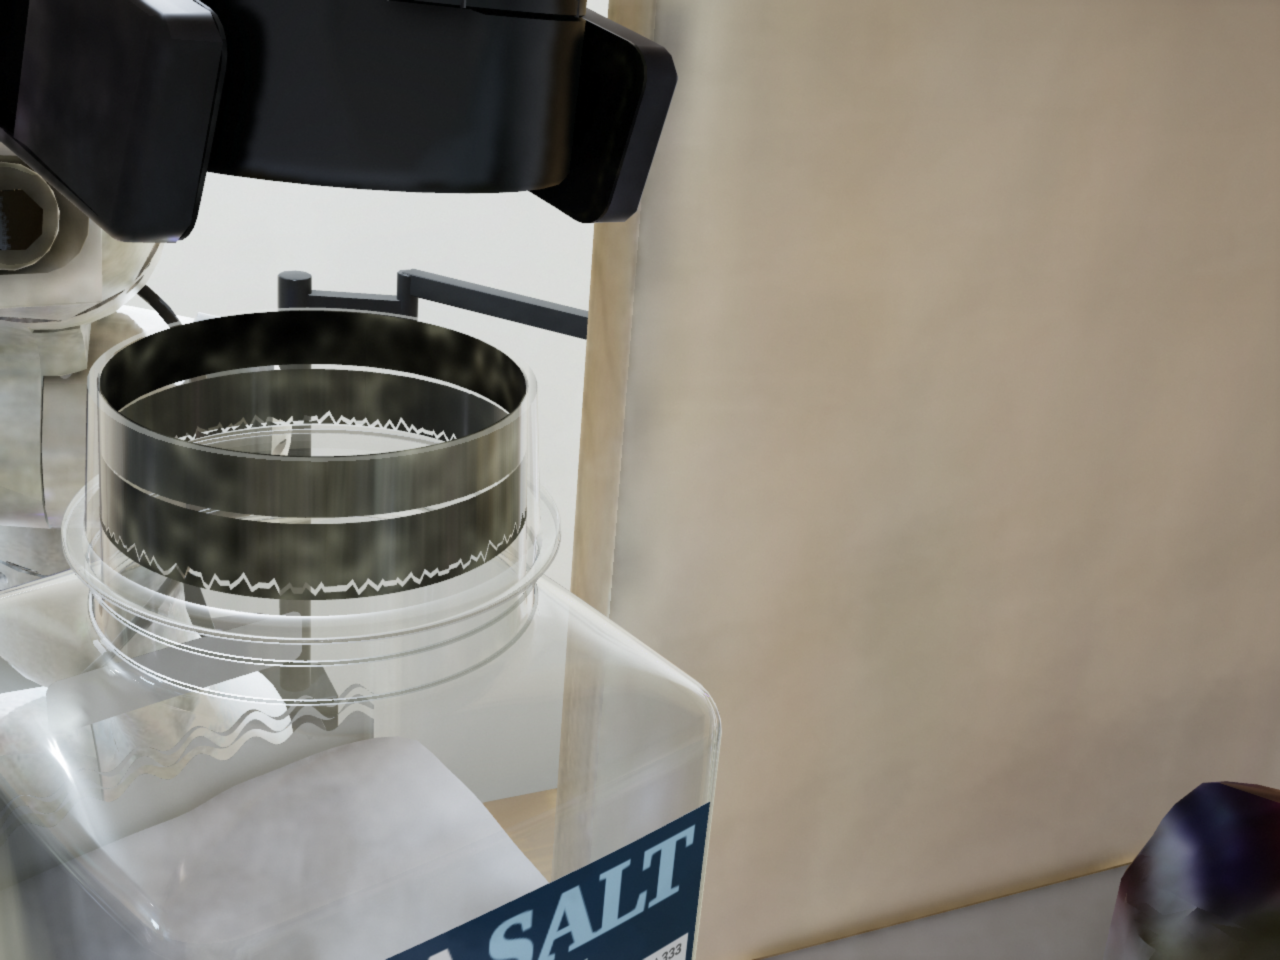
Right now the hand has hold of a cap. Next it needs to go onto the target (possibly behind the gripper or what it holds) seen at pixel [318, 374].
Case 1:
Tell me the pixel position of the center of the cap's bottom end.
(322, 150)

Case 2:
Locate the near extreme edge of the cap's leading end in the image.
(324, 187)

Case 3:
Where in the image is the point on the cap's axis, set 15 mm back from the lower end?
(330, 9)

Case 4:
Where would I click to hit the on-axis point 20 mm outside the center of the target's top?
(317, 196)

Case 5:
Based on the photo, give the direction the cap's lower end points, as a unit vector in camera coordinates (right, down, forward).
[-0.12, 0.95, 0.30]

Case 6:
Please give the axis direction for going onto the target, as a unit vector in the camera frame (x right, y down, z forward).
[-0.08, 0.91, 0.40]

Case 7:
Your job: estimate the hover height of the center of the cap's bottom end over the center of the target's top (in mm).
23 mm

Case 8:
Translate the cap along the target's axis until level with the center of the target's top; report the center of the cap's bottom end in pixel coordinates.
(322, 345)

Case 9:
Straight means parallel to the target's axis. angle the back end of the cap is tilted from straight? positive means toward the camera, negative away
-5°

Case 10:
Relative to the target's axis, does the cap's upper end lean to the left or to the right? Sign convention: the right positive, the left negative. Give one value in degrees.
3

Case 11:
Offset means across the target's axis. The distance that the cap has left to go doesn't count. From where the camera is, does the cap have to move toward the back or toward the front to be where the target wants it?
front

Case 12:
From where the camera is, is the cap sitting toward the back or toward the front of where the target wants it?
back

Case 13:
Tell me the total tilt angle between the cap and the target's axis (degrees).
6°
